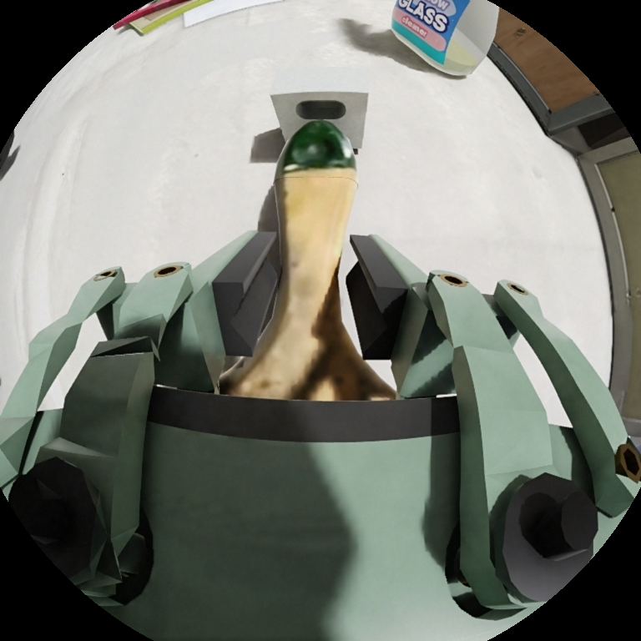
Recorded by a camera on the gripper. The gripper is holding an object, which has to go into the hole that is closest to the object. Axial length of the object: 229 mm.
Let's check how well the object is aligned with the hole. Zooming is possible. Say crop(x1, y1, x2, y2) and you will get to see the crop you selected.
crop(230, 60, 420, 250)
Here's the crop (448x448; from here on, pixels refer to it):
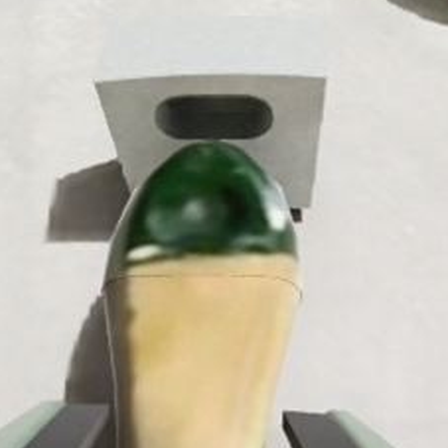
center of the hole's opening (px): [213, 117]
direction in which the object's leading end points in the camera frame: [0.05, -1.00, -0.01]
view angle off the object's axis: 45 deg
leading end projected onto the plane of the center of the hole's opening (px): [213, 125]
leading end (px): [212, 144]
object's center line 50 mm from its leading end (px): [197, 334]

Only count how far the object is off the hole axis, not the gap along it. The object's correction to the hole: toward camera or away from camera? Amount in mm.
Toward camera, 2.6 mm.

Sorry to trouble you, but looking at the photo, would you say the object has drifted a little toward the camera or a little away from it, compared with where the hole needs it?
away
